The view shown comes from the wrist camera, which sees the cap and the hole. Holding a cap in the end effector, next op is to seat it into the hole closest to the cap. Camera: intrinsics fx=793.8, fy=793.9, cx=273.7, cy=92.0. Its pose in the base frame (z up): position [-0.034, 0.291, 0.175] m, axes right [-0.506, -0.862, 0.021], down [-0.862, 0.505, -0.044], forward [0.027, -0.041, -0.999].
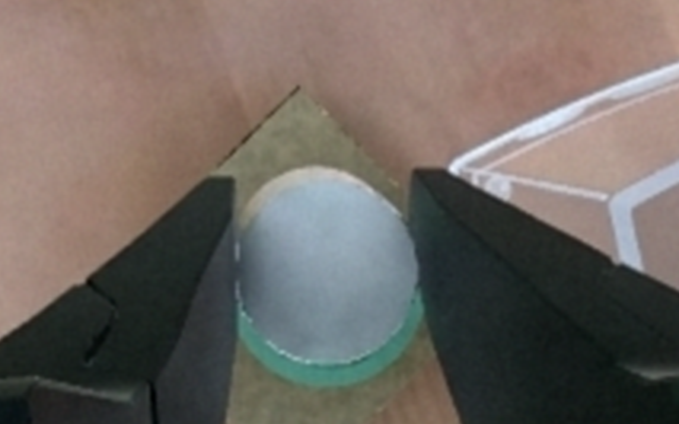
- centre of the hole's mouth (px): (327, 286)
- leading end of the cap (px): (316, 249)
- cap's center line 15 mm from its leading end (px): (324, 267)
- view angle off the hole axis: 12 deg
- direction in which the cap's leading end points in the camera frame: [-0.02, 0.05, 1.00]
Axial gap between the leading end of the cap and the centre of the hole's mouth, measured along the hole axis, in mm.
Hard to tell when looking along the axis: about 17 to 32 mm. A side view would settle it.
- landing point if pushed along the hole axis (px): (304, 225)
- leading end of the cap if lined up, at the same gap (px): (344, 325)
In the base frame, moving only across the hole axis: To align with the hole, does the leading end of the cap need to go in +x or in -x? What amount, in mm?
-x, 11 mm
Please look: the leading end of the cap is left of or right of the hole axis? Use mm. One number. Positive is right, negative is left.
-4
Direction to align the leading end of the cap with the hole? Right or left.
right
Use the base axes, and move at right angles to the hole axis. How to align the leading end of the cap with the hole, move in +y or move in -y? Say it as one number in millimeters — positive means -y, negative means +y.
-2
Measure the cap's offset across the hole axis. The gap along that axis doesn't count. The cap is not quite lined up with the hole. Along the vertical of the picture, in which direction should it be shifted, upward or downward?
Downward
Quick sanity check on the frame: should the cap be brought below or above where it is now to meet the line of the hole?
Below
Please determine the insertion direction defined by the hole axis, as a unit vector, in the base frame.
[0.00, 0.00, -1.00]
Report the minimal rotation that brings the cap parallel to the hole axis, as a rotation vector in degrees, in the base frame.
[0, 0, 0]
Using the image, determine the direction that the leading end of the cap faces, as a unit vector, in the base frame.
[0.00, 0.00, -1.00]
